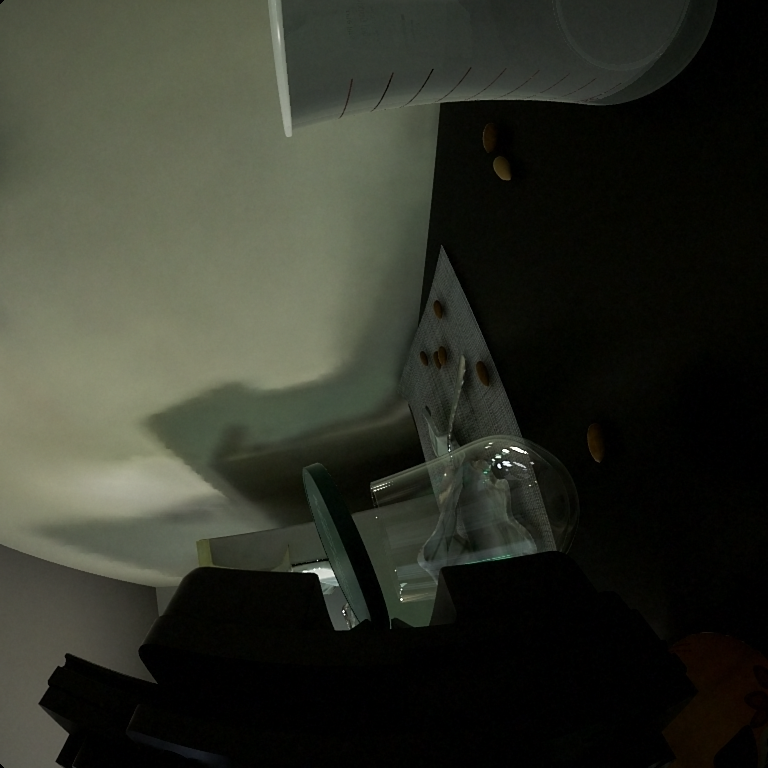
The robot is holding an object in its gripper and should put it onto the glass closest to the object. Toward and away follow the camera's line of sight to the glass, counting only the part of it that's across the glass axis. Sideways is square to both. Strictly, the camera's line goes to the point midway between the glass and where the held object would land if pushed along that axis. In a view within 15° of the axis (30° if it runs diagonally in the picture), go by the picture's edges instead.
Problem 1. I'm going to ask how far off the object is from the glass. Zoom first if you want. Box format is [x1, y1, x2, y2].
[270, 400, 600, 730]
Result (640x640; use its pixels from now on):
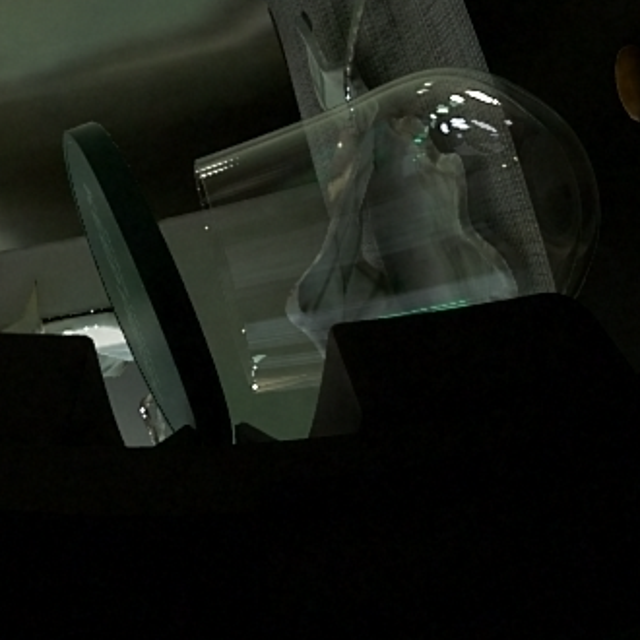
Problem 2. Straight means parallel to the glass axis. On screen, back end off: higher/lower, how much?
Lower, 9°
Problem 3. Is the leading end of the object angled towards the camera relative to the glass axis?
No
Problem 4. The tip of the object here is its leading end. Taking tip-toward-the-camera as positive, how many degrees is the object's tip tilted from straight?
-11 degrees
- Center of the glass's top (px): (222, 277)
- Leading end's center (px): (151, 291)
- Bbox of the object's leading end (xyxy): [88, 121, 234, 453]
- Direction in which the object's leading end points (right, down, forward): [0.90, -0.25, 0.37]
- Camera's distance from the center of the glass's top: 20.9 cm
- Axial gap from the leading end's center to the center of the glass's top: 19 mm
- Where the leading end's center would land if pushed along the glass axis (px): (227, 274)
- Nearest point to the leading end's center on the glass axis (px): (157, 292)
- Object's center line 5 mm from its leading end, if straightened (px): (131, 296)
